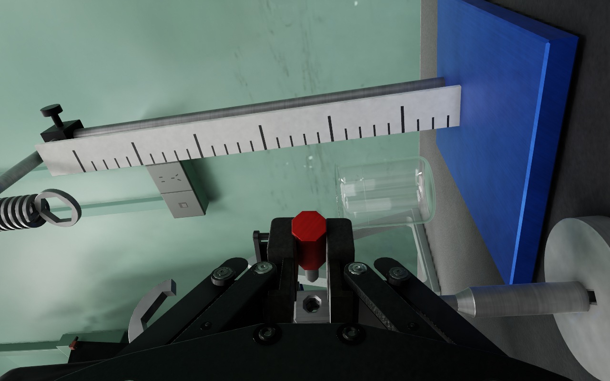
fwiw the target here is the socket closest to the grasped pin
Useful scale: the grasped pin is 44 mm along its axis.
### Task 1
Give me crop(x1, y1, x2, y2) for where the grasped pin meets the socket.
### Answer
crop(250, 220, 370, 340)
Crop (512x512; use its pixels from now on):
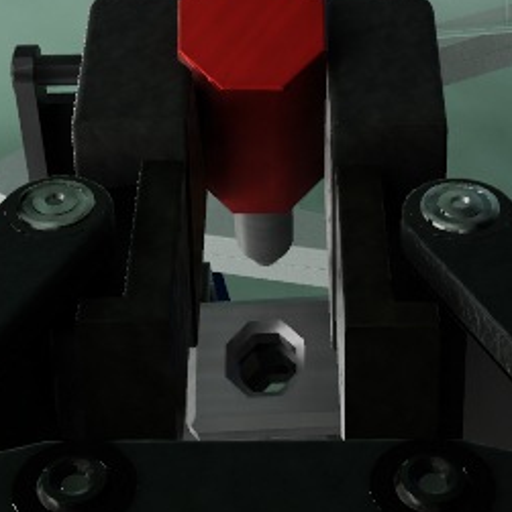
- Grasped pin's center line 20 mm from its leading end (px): [260, 163]
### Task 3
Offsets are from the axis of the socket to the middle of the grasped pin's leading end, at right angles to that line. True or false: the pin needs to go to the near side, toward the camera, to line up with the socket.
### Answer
True
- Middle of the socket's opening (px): [264, 358]
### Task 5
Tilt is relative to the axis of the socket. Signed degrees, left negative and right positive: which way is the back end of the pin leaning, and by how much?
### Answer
+5°
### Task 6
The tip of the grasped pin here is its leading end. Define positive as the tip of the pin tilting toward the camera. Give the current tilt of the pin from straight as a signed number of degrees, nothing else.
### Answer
-8
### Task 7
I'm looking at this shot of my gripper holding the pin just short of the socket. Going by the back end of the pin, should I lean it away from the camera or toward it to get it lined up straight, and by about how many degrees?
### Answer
Away from the camera, 8°
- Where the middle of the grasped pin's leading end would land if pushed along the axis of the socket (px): [270, 268]
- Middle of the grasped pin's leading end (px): [265, 252]
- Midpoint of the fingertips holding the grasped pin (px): [264, 85]
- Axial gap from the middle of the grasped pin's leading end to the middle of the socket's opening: 3.3 mm
